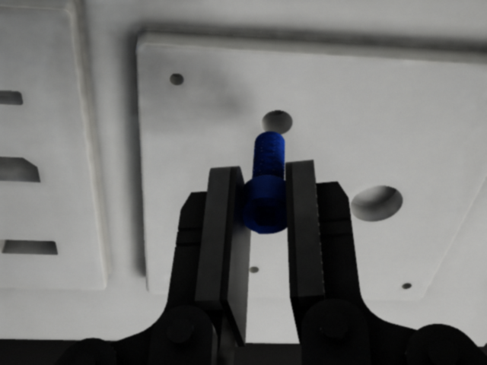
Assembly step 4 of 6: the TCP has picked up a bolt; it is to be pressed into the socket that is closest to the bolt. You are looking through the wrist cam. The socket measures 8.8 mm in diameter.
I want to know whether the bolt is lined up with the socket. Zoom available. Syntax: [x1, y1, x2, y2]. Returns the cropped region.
[190, 70, 350, 230]
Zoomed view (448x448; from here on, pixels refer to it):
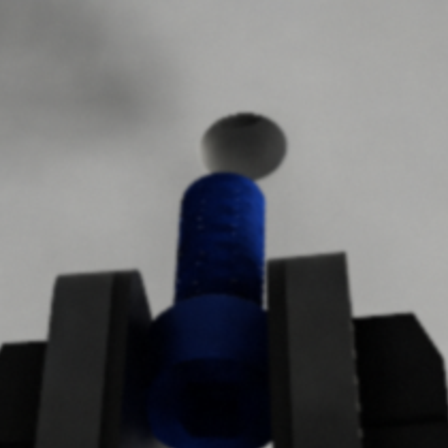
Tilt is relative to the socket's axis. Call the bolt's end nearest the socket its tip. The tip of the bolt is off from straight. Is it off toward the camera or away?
away
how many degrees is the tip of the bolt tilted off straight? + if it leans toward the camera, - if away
-2°
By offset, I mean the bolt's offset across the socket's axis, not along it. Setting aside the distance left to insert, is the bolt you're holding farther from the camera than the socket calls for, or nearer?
Nearer
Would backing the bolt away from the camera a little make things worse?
No
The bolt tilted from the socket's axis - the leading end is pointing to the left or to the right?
Right
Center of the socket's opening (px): (242, 149)
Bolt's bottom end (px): (222, 203)
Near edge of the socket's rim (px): (239, 115)
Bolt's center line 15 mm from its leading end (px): (218, 306)
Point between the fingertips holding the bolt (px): (214, 391)
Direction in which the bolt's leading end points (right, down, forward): [0.06, -0.67, 0.74]
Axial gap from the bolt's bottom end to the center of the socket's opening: 11 mm
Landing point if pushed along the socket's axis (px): (215, 136)
